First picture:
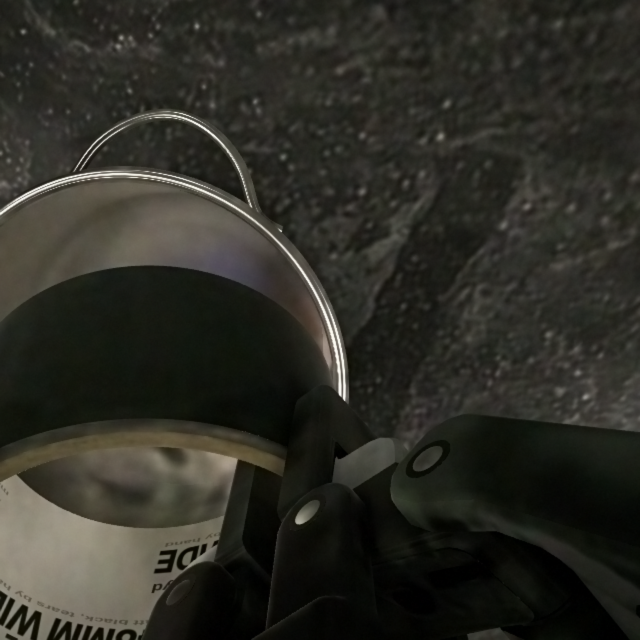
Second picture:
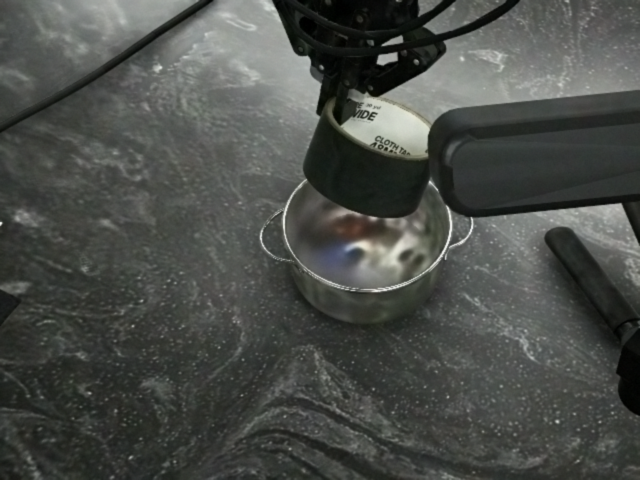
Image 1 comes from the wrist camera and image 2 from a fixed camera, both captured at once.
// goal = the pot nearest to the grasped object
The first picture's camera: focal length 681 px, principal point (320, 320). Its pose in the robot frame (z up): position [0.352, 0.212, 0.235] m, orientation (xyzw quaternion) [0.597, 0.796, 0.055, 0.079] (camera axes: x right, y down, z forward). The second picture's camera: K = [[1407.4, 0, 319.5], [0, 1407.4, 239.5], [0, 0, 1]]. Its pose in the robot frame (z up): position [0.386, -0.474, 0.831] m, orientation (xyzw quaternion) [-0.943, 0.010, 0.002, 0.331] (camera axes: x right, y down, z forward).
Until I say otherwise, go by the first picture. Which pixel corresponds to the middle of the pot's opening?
(131, 387)
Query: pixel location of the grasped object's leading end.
(158, 421)
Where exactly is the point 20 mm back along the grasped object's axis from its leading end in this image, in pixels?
(154, 482)
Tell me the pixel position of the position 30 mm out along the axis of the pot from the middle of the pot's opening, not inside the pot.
(90, 422)
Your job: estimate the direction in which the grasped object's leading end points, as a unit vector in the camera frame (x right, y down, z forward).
[-0.15, -0.55, 0.82]
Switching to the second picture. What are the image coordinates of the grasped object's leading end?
(361, 183)
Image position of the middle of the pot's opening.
(366, 222)
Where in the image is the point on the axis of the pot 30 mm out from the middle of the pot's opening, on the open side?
(367, 195)
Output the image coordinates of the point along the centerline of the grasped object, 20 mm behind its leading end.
(370, 159)
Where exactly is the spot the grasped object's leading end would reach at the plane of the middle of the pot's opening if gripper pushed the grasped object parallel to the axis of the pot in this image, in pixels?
(361, 206)
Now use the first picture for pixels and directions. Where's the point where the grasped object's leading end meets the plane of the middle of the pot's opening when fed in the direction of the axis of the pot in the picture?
(185, 391)
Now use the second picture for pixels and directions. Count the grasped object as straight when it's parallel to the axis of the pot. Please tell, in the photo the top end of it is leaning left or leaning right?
right
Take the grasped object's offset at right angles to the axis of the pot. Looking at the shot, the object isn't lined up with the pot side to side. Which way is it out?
Left
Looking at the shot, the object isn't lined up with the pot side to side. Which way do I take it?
Right
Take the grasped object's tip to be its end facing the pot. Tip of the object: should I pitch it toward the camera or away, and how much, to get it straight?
Away, 20°
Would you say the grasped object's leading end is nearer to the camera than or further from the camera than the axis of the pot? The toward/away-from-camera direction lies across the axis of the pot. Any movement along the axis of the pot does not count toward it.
further
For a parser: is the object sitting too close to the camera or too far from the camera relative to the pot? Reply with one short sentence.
It is too far from the camera.
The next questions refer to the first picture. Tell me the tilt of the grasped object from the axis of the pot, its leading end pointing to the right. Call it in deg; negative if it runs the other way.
-12
